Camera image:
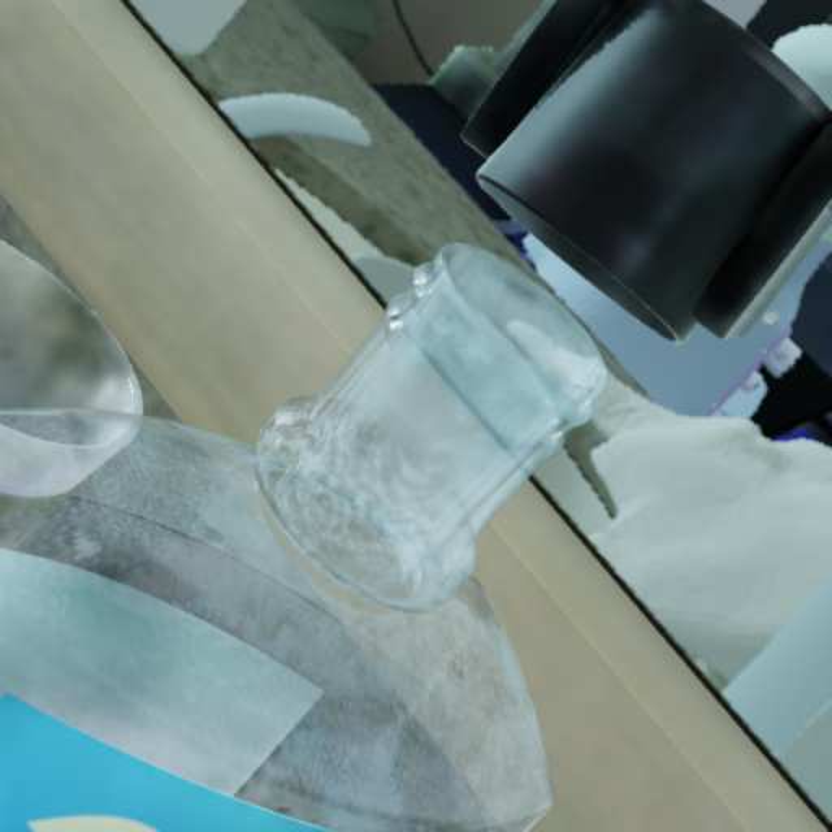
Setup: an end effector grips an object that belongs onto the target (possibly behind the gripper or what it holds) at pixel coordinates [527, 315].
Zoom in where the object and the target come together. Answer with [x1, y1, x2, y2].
[332, 10, 832, 510]
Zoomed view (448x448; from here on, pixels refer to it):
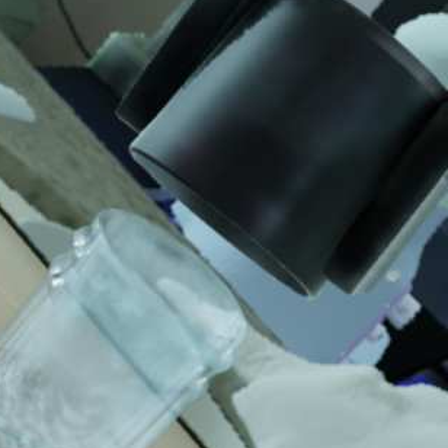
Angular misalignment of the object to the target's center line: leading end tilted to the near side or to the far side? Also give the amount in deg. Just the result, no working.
21° to the near side
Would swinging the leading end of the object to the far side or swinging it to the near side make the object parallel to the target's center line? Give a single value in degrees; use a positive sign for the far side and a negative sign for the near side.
21
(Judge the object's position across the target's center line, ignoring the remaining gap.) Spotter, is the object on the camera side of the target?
No
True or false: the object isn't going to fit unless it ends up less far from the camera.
True
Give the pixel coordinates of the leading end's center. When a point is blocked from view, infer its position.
(219,225)
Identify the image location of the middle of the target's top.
(175,273)
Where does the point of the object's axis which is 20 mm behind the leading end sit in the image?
(291,139)
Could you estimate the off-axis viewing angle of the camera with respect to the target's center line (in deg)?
72
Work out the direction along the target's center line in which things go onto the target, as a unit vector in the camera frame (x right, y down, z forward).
[-0.61, 0.70, 0.37]
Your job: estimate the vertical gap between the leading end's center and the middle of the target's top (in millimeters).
11.2
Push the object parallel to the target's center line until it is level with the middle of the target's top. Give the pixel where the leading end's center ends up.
(180,270)
